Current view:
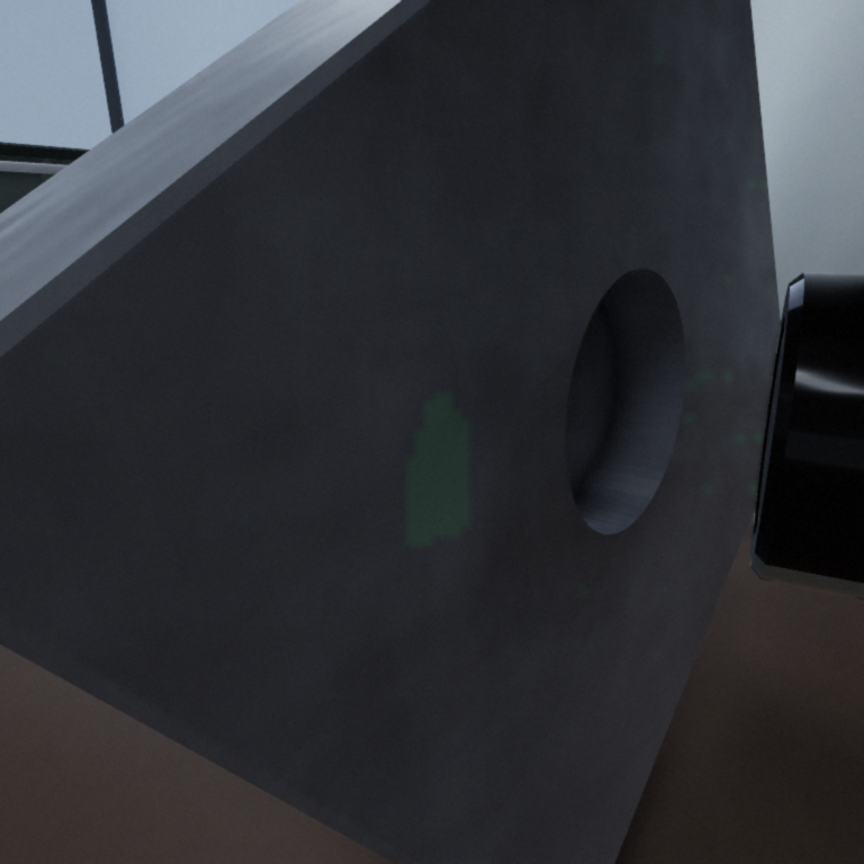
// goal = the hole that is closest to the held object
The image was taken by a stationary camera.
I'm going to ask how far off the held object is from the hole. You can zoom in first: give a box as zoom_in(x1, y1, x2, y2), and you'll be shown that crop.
zoom_in(344, 160, 864, 680)
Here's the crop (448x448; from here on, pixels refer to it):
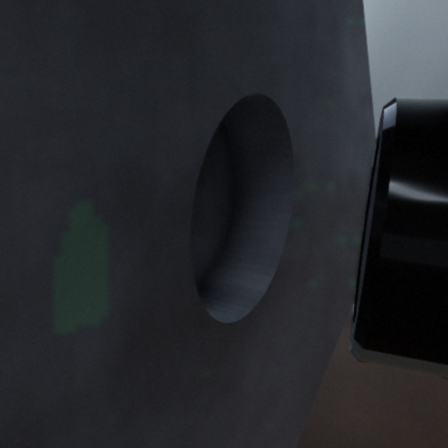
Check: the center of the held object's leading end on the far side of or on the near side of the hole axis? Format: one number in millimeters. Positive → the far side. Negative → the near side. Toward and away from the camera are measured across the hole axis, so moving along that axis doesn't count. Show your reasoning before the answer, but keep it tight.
Leading end at (365, 230), hole at (249, 211)
Gap along the axis ≈ 15.1 mm
Pushed straight in, it lands at (243, 214)
Its miss has a component of 5.5 px to the near side
Scale that way ≈ 3.13 px/mm
Offset = 5.5 / 3.13 = 1.8 mm
Answer: -1.8
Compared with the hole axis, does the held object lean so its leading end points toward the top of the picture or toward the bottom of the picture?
down
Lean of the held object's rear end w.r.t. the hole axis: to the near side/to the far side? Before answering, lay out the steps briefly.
If it were straight, the held object would be seen about 77° from end-on
It's seen about 92° from end-on
Its rear end leans 92 - 77 = 15° to the far side, so its leading end points to the near side
Answer: far side
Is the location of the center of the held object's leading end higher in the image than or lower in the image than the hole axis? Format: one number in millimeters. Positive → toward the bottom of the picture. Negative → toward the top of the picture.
0.5
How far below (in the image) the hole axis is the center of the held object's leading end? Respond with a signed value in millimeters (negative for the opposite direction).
0.5
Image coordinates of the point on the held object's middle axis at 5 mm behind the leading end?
(415, 235)
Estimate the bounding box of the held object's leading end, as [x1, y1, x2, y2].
[348, 97, 385, 359]
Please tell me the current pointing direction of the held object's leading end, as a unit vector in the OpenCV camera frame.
[-0.89, -0.12, 0.44]
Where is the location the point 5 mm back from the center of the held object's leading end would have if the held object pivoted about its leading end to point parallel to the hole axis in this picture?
(414, 236)
